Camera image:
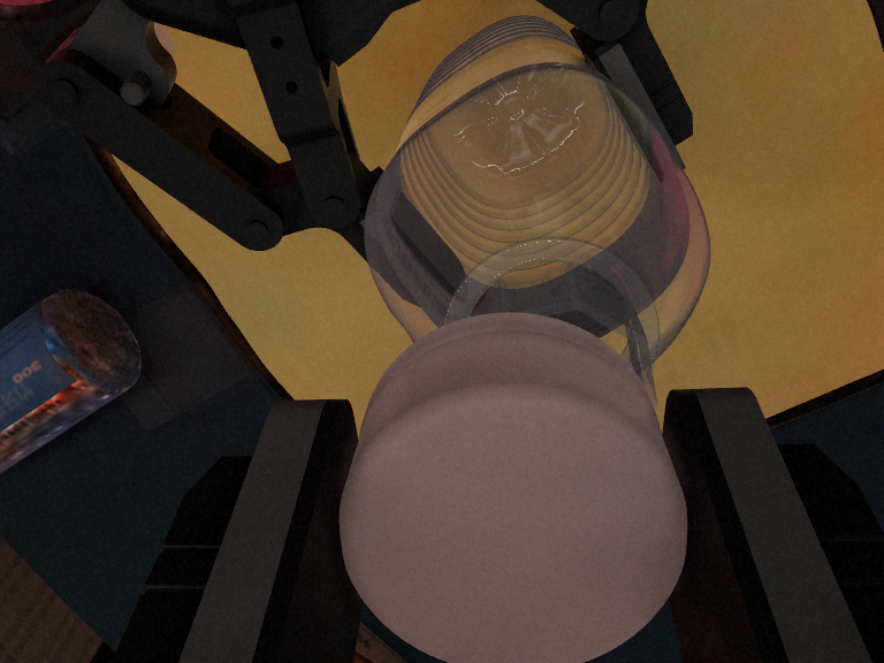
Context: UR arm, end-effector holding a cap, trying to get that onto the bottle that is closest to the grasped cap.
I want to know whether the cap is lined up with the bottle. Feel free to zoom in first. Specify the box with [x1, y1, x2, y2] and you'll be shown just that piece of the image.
[200, 183, 680, 663]
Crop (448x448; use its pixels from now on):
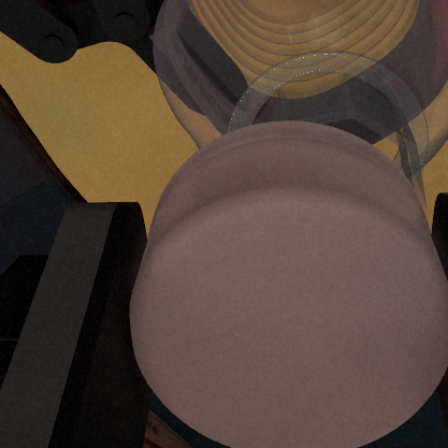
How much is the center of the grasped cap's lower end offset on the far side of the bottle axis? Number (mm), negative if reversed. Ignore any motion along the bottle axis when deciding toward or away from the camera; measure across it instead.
-4.0
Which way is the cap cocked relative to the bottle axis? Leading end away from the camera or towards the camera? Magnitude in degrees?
2 degrees away
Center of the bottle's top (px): [334, 194]
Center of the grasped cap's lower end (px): [287, 247]
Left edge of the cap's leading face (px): [153, 256]
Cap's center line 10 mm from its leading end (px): [288, 297]
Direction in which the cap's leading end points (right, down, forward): [0.06, -0.39, 0.92]
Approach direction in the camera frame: [0.06, -0.42, 0.91]
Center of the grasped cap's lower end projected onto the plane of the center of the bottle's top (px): [285, 173]
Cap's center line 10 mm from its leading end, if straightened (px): [288, 300]
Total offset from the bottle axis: 7.6 mm
